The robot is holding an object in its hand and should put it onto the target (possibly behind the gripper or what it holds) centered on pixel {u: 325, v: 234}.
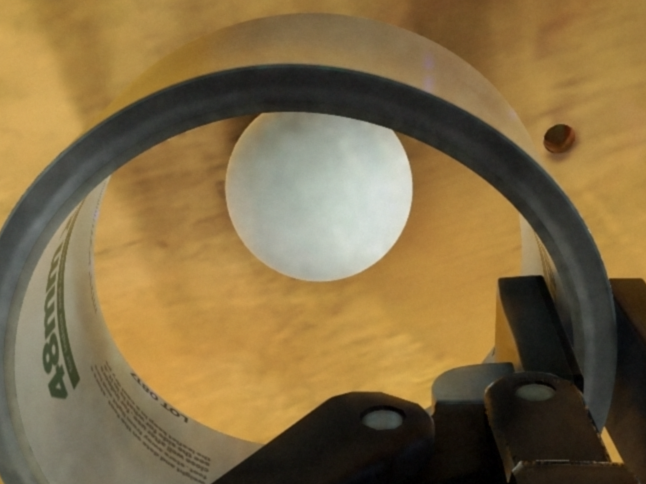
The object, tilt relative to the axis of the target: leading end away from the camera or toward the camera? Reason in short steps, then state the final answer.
If it were straight, the object would be seen about 32° from end-on
It's seen about 21° from end-on
Its tail end leans 32 - 21 = 11° toward the camera, so its leading end points away from the camera
Final answer: away
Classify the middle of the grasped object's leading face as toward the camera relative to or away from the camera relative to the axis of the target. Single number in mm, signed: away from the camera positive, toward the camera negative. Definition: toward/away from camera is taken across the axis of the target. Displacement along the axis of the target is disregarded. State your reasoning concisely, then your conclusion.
Leading end at (305, 258), target at (325, 234)
Gap along the axis ≈ 16.9 mm
Pushed straight on, it lands at (301, 213)
Its miss has a component of 24.0 px toward the camera
Scale that way ≈ 4.37 px/mm
Offset = 24.0 / 4.37 = 5.5 mm
Final answer: -5.5
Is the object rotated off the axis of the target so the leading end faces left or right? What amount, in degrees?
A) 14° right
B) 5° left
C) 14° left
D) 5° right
D
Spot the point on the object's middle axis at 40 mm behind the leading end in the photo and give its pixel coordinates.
(291, 352)
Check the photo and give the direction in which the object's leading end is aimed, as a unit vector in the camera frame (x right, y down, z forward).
[-0.03, -0.35, 0.94]
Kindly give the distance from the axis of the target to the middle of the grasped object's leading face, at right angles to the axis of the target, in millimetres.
6.9 mm
